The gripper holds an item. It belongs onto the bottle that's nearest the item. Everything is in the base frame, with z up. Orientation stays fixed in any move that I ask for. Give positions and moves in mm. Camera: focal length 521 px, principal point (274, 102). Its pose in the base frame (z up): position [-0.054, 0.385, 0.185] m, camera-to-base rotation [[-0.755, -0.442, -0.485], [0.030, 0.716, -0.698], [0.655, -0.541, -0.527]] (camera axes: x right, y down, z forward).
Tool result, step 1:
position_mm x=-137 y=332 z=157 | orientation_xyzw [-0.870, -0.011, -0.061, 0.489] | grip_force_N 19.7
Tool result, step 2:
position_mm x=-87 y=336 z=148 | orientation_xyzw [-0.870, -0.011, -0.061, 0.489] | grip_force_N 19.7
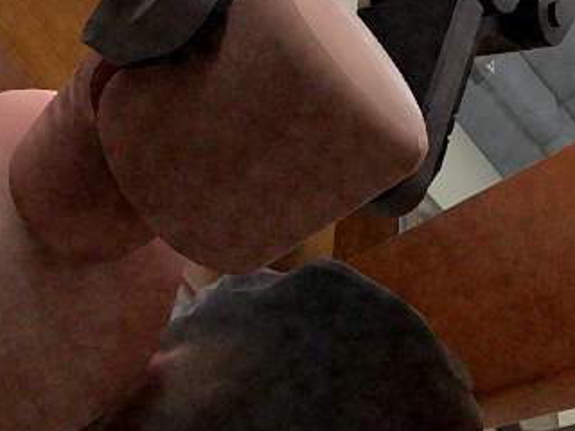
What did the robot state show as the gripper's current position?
x=-87 y=336 z=148
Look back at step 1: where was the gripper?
x=-137 y=332 z=157
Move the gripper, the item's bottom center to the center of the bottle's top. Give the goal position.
x=-83 y=325 z=142
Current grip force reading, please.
19.7 N
